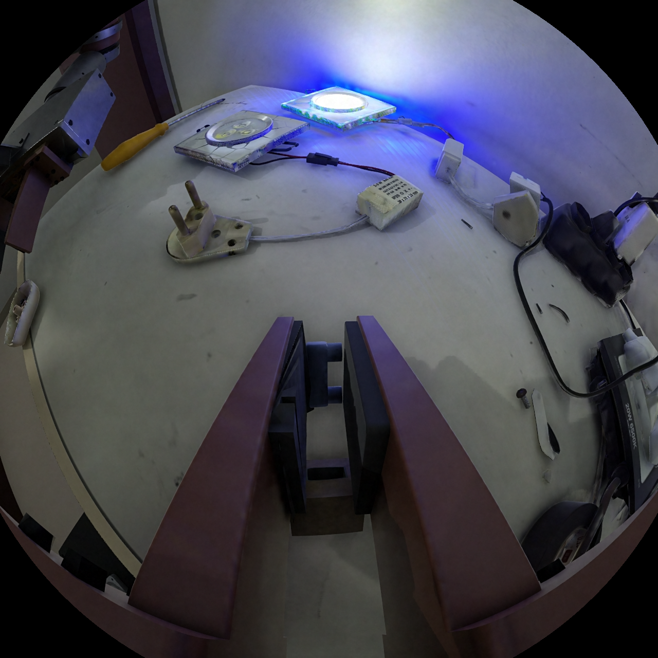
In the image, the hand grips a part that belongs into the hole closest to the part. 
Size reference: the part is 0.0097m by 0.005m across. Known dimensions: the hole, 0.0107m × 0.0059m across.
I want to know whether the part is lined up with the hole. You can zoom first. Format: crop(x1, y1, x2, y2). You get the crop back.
crop(230, 320, 420, 510)
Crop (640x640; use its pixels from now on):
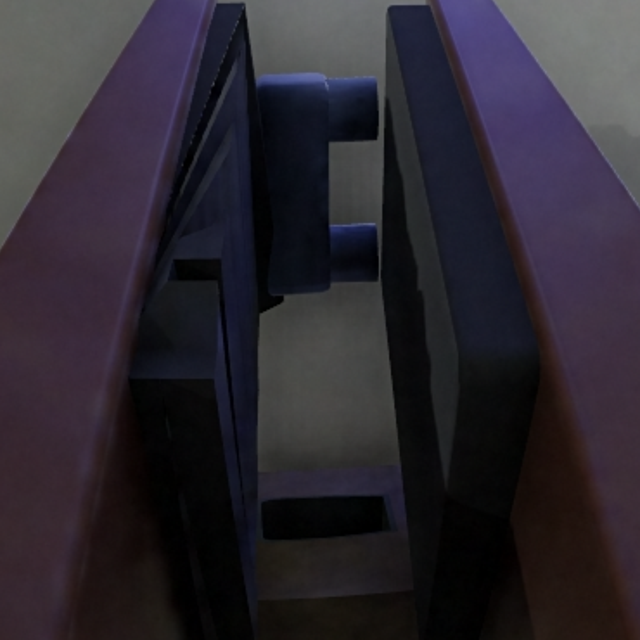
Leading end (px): (319, 286)
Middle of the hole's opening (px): (324, 516)
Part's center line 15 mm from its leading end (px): (315, 117)
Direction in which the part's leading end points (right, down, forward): [0.02, 0.98, 0.20]
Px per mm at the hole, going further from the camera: 6.9
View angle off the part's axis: 61.8°
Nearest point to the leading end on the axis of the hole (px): (322, 325)
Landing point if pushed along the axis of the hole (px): (320, 464)
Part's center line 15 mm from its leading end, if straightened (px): (318, 112)

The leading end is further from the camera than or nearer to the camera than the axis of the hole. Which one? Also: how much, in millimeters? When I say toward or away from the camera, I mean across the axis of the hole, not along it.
Further, 8.2 mm

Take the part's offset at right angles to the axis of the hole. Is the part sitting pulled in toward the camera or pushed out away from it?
Pushed out away from the camera, 8.2 mm.

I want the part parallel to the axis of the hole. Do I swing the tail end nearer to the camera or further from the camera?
Further

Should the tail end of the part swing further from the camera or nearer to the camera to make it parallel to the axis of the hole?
Further

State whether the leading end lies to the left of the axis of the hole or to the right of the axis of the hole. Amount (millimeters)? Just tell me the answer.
Left, 0.2 mm

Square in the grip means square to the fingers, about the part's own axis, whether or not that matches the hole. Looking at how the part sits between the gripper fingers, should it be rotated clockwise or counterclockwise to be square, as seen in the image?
Clockwise
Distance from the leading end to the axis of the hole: 8.2 mm
